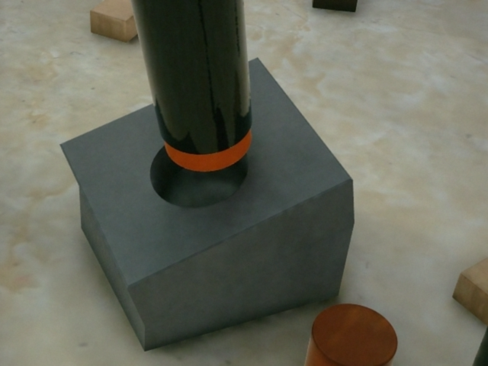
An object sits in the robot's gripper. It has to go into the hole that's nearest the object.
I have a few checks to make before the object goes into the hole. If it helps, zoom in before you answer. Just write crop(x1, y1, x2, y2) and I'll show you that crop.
crop(100, 0, 400, 300)
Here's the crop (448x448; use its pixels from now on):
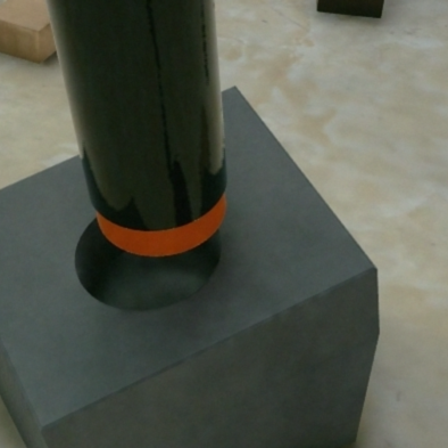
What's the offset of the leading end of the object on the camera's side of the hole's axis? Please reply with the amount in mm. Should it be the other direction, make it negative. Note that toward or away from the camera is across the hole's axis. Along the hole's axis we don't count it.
-0.2
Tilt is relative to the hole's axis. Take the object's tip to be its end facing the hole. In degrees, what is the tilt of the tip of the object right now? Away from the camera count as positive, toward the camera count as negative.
-4°
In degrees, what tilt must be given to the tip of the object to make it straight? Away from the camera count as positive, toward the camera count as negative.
+4°
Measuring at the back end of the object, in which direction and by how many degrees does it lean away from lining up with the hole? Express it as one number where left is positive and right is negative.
-4°
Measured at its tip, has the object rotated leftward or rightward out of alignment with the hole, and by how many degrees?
Leftward, 4°
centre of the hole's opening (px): [147, 250]
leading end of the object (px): [162, 212]
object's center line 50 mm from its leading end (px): [137, 42]
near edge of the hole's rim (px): [162, 307]
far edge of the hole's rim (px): [134, 197]
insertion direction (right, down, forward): [0.13, 0.61, 0.78]
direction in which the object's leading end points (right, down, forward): [0.07, 0.68, 0.73]
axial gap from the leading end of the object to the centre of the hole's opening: 12.1 mm
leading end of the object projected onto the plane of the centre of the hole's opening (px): [169, 243]
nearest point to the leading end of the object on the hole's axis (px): [139, 218]
